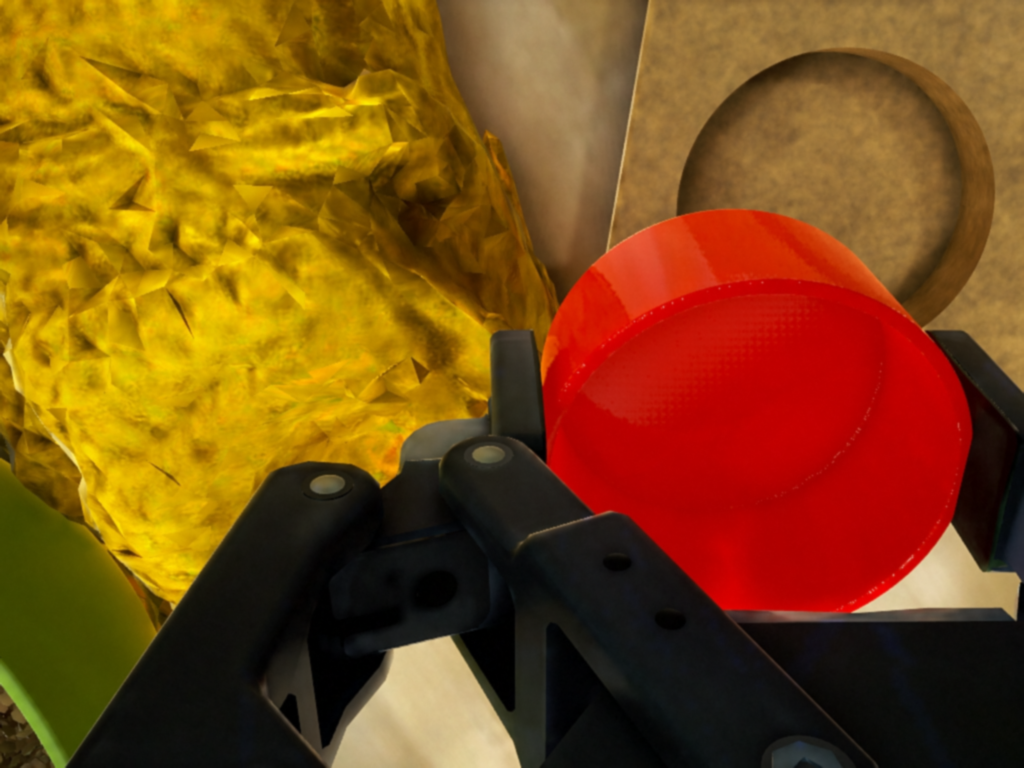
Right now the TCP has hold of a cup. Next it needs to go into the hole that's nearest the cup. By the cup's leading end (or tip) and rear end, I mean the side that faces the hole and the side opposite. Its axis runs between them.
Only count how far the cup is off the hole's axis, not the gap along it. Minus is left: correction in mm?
26 mm
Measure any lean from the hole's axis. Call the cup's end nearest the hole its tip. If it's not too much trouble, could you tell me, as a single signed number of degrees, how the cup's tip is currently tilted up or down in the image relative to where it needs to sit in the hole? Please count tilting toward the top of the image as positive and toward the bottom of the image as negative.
+13°
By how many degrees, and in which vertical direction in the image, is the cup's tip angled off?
13° up
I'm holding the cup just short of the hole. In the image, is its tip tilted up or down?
Up
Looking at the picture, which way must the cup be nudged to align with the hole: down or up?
Up
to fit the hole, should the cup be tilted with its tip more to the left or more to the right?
right
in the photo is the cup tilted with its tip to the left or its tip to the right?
left
